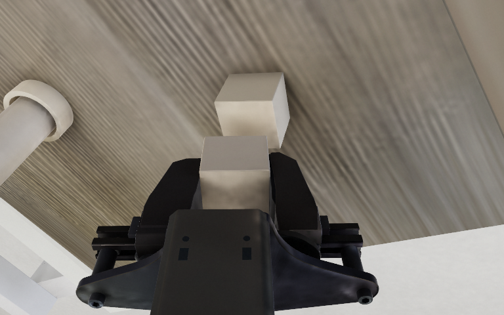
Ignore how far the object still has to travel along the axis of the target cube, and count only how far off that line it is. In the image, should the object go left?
Yes

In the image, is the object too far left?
No

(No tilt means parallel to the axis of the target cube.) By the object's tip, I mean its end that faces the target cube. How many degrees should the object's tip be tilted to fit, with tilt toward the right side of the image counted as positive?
12°

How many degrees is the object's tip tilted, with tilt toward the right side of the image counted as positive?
-12°

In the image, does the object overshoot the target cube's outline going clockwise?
Yes.

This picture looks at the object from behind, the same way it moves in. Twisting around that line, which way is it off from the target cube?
Clockwise.

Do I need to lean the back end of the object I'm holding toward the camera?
No.

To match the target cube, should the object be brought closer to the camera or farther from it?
Closer

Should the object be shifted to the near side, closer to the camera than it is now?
Yes

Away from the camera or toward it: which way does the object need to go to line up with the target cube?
toward
